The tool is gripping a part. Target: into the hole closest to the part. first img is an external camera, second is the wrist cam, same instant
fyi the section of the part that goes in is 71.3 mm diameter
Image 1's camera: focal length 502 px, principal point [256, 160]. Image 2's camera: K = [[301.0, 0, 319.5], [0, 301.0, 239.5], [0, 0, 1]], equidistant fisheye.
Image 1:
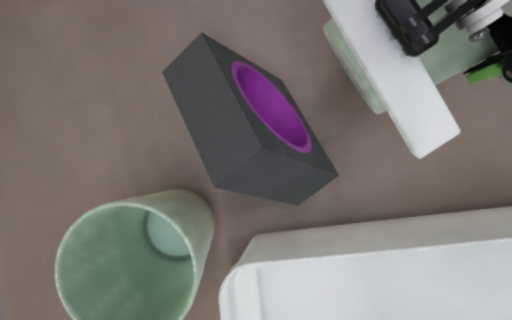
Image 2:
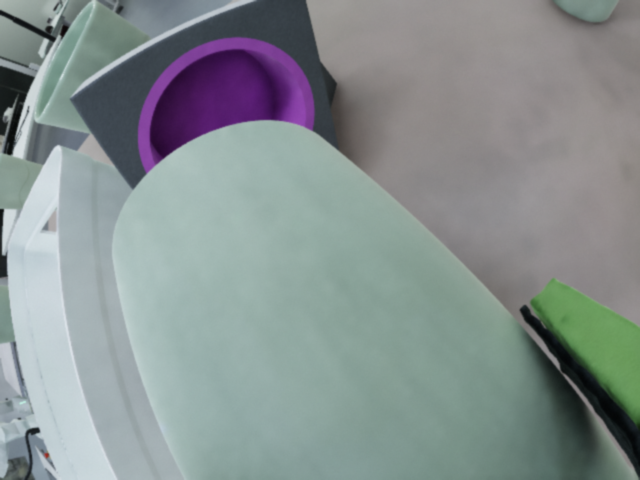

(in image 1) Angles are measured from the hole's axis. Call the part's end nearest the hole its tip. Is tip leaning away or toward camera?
toward
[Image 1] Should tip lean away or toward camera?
away
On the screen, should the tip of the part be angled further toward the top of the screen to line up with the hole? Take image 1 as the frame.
No
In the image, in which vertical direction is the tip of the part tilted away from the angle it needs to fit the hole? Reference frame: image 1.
Up
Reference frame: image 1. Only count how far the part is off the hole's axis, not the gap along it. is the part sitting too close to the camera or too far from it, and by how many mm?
too close to the camera, 14 mm
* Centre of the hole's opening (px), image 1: [273, 106]
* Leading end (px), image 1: [348, 71]
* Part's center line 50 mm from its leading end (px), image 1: [418, 27]
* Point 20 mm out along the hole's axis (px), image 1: [294, 87]
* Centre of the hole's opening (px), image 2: [233, 132]
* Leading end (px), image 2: [232, 225]
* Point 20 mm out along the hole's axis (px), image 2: [249, 148]
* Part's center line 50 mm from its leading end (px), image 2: [339, 390]
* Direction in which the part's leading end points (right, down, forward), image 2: [-0.56, -0.73, 0.40]
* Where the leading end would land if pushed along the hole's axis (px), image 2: [189, 149]
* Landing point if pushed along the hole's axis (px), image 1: [282, 126]
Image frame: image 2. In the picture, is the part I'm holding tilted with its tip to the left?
Yes
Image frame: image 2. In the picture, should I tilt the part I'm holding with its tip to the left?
No
